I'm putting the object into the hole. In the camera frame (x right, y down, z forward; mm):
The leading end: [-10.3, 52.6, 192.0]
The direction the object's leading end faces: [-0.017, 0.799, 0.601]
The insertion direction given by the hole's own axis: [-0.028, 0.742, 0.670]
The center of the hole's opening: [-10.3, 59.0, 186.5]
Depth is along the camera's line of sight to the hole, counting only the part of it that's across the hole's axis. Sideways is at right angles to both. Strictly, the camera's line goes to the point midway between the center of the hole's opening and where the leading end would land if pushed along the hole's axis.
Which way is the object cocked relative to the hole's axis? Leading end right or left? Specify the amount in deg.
0°

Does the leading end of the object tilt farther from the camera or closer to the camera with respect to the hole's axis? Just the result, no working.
Closer

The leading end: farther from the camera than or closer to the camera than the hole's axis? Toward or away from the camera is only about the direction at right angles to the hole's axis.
Farther

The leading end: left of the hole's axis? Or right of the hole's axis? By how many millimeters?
0.4 mm right
